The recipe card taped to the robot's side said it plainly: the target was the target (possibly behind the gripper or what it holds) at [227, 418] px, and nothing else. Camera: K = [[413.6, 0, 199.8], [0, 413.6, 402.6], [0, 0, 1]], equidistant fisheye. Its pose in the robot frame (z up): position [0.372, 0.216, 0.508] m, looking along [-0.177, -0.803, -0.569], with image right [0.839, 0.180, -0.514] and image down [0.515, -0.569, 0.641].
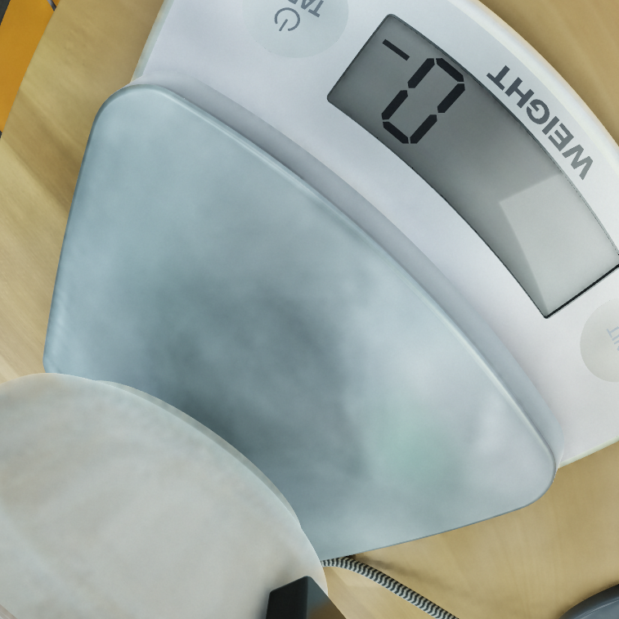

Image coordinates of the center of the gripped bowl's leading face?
[180, 478]
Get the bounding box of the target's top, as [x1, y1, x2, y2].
[38, 58, 577, 570]
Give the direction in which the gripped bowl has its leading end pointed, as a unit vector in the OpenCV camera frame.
[0.54, -0.70, 0.46]
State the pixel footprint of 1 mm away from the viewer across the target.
1.8
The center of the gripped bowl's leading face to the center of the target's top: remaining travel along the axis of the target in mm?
21.9 mm
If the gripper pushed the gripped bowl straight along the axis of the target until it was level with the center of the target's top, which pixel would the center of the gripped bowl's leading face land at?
[216, 430]
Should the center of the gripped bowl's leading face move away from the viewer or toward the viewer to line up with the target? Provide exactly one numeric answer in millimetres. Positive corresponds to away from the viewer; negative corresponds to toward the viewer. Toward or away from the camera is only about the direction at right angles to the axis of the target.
-9.4
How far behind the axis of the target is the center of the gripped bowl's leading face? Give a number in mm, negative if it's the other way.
9.4
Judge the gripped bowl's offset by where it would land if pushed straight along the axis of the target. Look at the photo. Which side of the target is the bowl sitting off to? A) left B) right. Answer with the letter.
A
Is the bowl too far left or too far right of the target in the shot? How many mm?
Left, 0.7 mm
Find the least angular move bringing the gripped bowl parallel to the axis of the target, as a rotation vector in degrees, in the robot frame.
[-7, 0, 0]
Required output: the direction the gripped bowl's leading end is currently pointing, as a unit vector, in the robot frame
[0.01, 0.13, -0.99]
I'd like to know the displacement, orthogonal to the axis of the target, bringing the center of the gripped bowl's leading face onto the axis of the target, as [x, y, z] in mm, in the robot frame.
[1.9, 9.2, 0.0]
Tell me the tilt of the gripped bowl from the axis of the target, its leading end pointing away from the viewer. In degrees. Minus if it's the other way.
-7
